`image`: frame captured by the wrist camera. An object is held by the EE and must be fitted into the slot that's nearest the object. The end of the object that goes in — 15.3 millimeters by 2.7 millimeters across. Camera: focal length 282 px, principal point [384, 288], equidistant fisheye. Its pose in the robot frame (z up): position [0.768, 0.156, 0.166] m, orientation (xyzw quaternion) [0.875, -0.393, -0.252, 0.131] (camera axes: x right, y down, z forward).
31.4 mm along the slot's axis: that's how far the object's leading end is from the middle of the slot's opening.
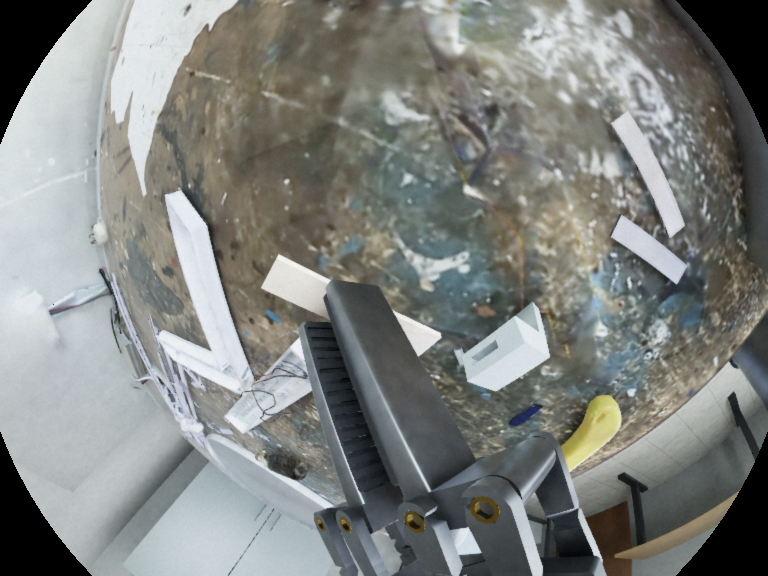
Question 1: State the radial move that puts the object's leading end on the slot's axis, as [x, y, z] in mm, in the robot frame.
[6.7, 1.3, -2.9]

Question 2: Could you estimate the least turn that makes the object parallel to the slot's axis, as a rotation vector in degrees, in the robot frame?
[0, 0, 0]

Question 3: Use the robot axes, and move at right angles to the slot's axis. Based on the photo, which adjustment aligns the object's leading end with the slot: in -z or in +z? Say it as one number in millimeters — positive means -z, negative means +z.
2.9

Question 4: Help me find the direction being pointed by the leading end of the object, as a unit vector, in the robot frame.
[0.01, -0.92, -0.40]

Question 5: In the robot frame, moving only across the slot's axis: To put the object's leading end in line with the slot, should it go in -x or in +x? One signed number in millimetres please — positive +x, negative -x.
6.7

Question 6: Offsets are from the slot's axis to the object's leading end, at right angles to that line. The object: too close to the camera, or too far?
Too far

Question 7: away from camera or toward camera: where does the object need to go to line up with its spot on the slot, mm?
toward camera, 2.0 mm

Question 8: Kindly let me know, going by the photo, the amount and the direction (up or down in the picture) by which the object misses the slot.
Down, 7.1 mm

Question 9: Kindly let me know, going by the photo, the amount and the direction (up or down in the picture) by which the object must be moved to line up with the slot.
Up, 7.1 mm
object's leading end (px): [429, 345]
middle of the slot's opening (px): [484, 353]
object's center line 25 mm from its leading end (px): [382, 324]
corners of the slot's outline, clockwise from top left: [470, 357], [495, 339], [498, 347], [472, 365]
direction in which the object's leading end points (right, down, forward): [0.83, 0.43, 0.36]
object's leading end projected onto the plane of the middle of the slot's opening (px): [475, 364]
